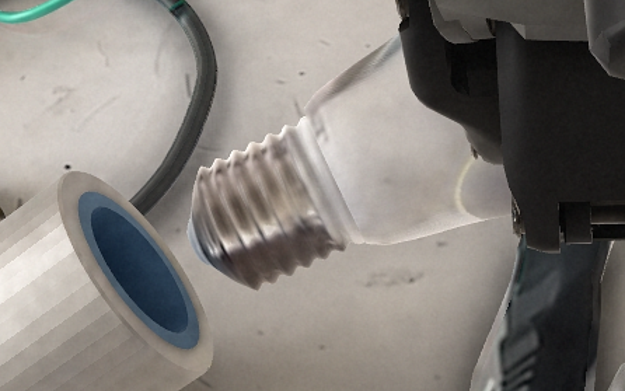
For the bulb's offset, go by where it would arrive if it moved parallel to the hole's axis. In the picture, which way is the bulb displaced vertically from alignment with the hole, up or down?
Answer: Down
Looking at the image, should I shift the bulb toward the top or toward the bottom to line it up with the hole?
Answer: Shift it toward the top of the image.
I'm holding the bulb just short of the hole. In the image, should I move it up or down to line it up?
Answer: up
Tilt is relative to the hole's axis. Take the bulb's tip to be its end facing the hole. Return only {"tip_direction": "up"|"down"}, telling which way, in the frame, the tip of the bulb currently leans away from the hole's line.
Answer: {"tip_direction": "up"}
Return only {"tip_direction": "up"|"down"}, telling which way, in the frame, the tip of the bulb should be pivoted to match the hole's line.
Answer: {"tip_direction": "down"}
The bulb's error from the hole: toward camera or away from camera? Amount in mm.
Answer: Away from camera, 7 mm.
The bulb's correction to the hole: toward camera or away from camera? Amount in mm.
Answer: Toward camera, 7 mm.
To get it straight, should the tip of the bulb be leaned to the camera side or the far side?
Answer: Lean it 7° to the far side.
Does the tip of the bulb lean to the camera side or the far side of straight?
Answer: It leans to the camera side, by 7°.
